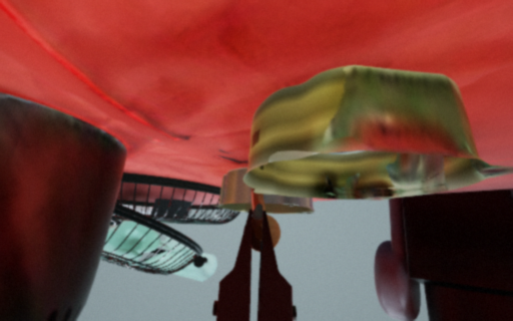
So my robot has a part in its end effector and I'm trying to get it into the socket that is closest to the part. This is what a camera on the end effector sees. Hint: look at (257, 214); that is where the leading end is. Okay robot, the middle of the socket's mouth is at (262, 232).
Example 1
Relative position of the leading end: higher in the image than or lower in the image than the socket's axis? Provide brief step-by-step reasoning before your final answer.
Leading end at (257, 214), socket at (262, 232)
Gap along the axis ≈ 0.7 mm
Pushed straight in, it lands at (257, 214)
Its miss has a component of 17.9 px toward the top of the picture
Scale that way ≈ 1.94 px/mm
Offset = 17.9 / 1.94 = 9.2 mm
=> higher
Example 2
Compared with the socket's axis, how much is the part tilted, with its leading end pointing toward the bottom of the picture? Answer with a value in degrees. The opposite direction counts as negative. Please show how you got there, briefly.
Leading end at (257, 214)
10 mm back along its center line: (258, 210)
If it were straight, that would be at (259, 213)
The difference has a component of 2.5 px toward the top of the picture
At about 2.05 px/mm, that's 2.5 / 2.05 = 1.2 mm
Its back end leans asin(1.2 / 10) = 7° that way, so its leading end points toward the bottom of the picture
=> 7
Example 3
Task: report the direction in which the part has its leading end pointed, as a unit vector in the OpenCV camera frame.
[-0.03, 0.40, 0.92]
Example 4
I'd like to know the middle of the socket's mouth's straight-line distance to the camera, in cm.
13.1 cm
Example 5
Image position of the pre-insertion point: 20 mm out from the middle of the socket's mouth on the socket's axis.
(266, 232)
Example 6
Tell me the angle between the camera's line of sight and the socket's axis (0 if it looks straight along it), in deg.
5°
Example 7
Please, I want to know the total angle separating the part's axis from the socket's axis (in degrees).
7°
